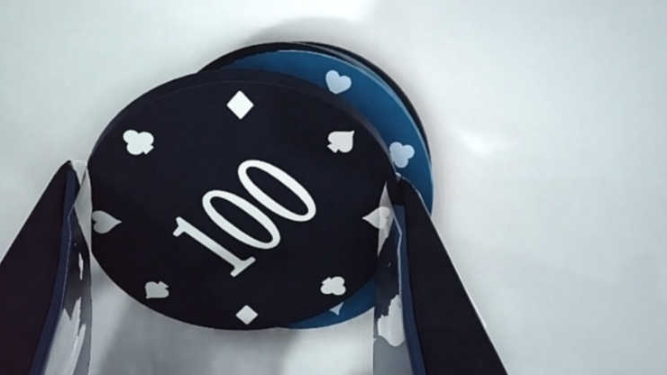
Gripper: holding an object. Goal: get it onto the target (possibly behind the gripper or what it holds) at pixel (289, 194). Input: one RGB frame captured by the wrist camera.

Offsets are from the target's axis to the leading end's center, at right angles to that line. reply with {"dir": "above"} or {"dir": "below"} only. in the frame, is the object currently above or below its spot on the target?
{"dir": "above"}

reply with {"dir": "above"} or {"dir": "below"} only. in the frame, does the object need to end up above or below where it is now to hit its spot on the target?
{"dir": "below"}

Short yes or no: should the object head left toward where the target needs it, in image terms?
No

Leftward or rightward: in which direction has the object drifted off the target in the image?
Leftward

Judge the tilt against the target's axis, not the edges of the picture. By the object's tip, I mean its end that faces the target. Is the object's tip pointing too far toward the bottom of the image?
No

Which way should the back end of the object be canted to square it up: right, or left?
It should be canted left.
